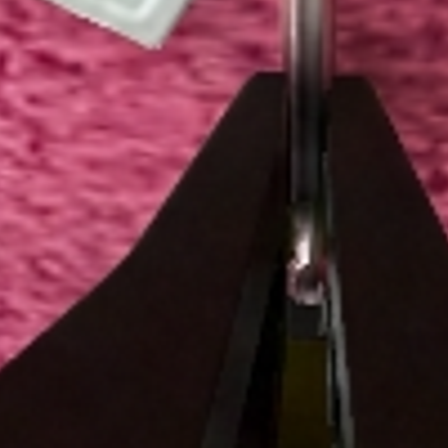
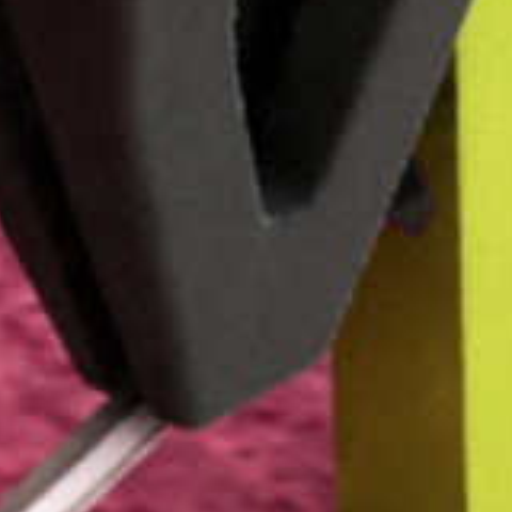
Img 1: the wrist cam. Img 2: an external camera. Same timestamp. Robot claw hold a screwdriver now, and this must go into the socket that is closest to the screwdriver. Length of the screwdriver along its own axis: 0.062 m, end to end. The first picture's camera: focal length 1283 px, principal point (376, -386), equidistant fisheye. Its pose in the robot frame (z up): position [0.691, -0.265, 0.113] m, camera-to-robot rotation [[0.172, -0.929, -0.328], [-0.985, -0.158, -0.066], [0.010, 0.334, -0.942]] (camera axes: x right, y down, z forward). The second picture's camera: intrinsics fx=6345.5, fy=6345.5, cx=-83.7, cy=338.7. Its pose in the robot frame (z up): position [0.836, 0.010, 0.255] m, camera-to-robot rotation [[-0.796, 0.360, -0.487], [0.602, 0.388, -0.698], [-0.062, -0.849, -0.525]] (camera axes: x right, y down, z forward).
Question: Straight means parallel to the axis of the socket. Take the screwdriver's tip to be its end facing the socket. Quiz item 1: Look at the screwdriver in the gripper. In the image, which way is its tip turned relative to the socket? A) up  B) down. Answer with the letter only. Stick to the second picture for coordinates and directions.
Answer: A

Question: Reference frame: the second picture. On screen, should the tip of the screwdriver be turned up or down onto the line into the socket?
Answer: down

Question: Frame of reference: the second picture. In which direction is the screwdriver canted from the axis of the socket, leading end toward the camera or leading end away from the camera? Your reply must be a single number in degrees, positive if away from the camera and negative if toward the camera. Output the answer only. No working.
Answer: -5
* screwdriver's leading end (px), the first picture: (309, 294)
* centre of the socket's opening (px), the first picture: (306, 314)
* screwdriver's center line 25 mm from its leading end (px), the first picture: (308, 56)
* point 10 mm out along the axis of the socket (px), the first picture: (313, 245)
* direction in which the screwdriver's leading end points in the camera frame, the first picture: [-0.01, 0.99, 0.10]
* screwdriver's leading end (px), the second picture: (363, 204)
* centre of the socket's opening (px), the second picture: (399, 190)
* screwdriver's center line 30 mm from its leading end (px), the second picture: (77, 475)
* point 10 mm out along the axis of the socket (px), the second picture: (294, 245)
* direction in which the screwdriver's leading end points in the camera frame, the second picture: [0.66, -0.60, 0.45]
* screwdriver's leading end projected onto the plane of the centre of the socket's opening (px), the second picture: (398, 186)
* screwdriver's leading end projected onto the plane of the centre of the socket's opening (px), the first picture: (307, 316)

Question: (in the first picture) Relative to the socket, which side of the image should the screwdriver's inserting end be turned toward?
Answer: Left

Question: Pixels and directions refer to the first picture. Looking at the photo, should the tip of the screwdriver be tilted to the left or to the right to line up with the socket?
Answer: To the left.
